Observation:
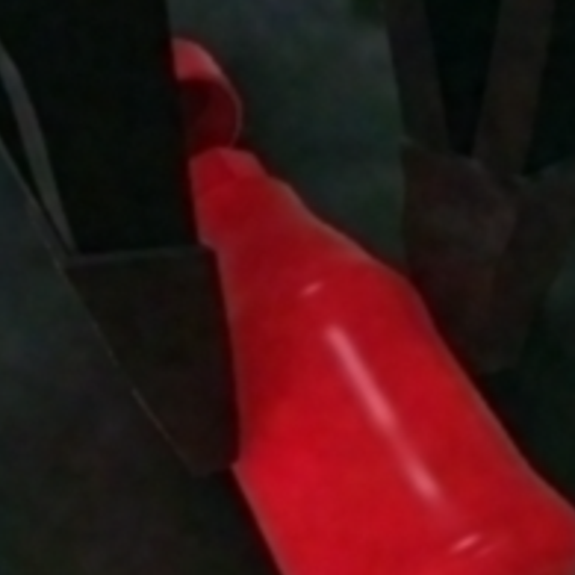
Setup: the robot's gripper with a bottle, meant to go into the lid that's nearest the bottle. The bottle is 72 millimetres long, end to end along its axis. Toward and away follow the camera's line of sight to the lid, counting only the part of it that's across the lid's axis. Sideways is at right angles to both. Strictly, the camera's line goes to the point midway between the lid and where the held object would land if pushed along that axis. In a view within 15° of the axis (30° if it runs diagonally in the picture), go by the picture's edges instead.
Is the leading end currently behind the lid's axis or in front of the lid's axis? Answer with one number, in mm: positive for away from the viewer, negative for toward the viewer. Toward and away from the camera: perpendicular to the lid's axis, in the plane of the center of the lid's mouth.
2.1
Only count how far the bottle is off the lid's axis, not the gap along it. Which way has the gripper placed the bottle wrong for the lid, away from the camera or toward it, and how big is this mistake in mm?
Away from the camera, 2.1 mm.
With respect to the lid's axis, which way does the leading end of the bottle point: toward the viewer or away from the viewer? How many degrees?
2.2° toward
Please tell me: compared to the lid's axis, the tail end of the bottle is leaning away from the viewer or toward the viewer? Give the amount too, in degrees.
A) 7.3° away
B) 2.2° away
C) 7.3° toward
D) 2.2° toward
B
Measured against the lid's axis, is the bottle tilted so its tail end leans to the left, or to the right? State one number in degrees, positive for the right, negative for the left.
0.2
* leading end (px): (211,191)
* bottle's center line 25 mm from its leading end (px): (284,313)
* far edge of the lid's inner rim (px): (203,167)
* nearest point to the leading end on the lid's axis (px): (210,179)
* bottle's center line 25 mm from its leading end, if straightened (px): (281,309)
